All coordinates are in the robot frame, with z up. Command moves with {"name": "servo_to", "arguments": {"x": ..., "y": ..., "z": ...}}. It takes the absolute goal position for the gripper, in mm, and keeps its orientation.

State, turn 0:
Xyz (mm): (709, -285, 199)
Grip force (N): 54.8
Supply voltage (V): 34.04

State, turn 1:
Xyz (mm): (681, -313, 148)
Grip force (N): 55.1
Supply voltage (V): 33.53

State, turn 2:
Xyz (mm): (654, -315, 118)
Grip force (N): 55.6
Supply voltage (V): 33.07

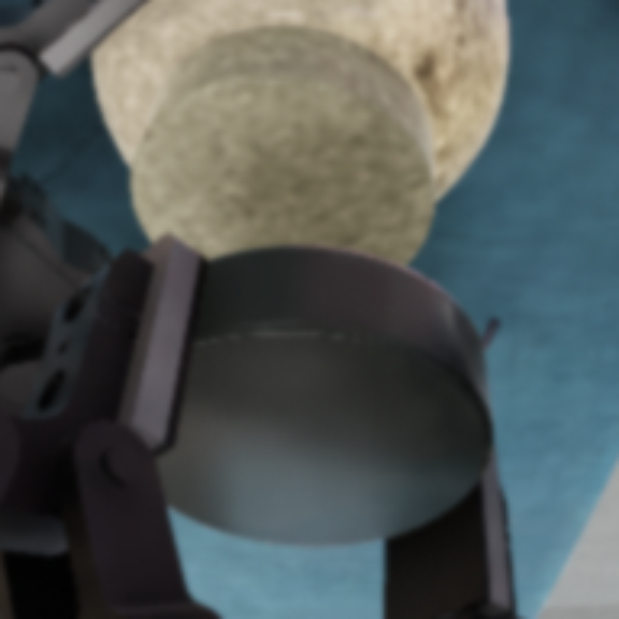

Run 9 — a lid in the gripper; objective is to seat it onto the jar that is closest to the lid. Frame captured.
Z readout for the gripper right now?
118
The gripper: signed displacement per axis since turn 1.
(-27, -2, -30)
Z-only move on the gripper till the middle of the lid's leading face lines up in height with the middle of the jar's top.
{"name": "servo_to", "arguments": {"x": 654, "y": -315, "z": 94}}
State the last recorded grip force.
55.6 N
